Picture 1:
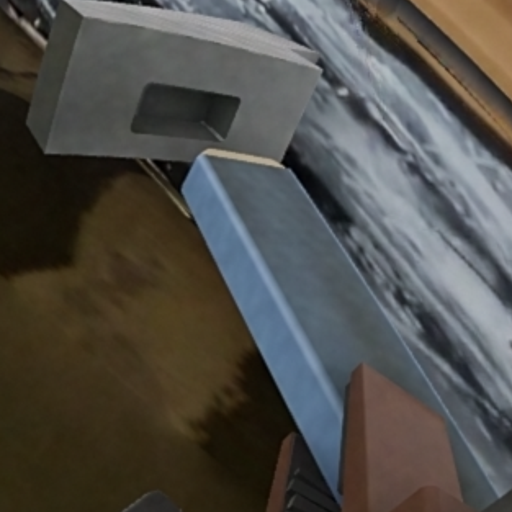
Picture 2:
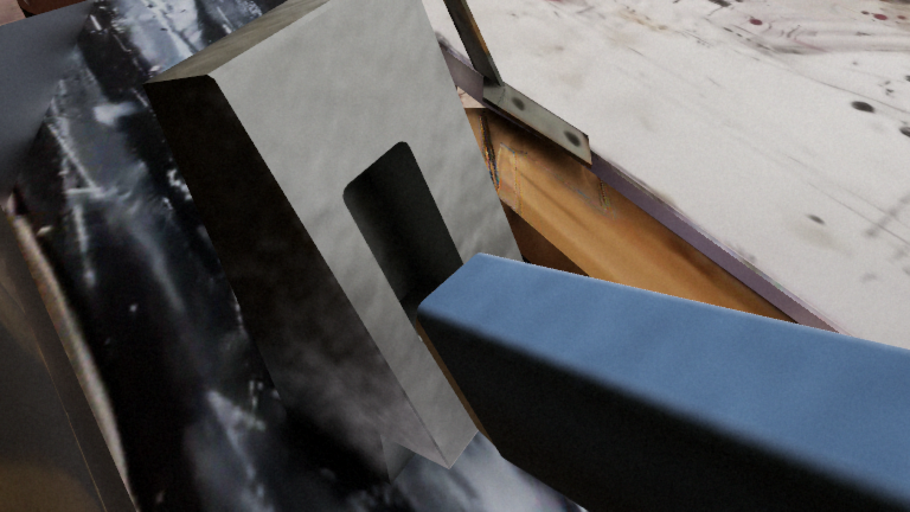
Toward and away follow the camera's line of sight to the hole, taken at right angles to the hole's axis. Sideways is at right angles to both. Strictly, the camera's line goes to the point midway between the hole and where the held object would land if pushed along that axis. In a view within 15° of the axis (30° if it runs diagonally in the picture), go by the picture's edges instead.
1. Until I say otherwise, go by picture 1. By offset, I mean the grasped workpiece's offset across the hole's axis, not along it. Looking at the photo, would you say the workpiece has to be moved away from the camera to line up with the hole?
No

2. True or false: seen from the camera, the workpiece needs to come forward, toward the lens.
True

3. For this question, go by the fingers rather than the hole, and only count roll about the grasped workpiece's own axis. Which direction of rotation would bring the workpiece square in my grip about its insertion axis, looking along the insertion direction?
Clockwise

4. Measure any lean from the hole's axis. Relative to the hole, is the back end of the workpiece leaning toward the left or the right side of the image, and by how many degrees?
Toward the left side, 11 degrees
